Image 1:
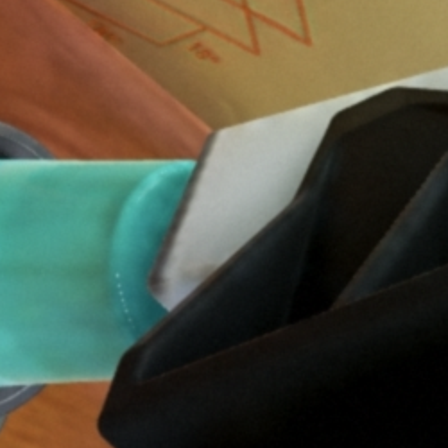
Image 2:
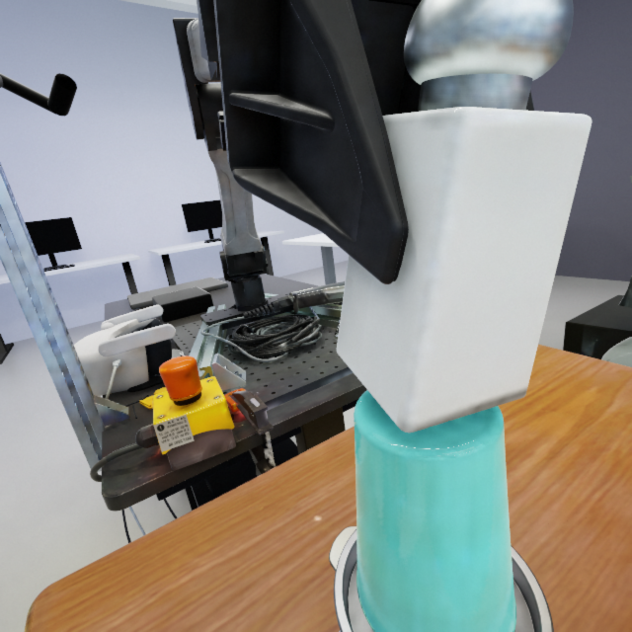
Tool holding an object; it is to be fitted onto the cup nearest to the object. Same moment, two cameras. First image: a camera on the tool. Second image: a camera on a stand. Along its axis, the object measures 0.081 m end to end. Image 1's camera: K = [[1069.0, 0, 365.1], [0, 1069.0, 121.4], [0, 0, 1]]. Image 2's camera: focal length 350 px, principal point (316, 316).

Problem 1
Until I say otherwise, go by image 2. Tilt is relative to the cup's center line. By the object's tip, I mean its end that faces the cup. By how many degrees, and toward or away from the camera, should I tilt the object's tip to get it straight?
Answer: 6 degrees, toward the camera.

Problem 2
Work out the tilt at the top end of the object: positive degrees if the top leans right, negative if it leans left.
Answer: +10°

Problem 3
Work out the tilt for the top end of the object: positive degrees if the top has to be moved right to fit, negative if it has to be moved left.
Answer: -10°
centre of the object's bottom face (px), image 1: (241, 266)
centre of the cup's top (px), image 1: (199, 267)
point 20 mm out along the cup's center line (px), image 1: (285, 265)
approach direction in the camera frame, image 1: [-0.81, 0.09, 0.58]
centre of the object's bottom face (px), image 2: (422, 372)
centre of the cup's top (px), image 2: (423, 405)
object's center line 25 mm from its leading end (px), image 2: (438, 283)
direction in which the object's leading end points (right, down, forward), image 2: [-0.01, 0.90, 0.44]
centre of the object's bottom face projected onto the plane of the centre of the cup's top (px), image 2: (423, 405)
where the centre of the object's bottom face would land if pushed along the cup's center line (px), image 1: (199, 267)
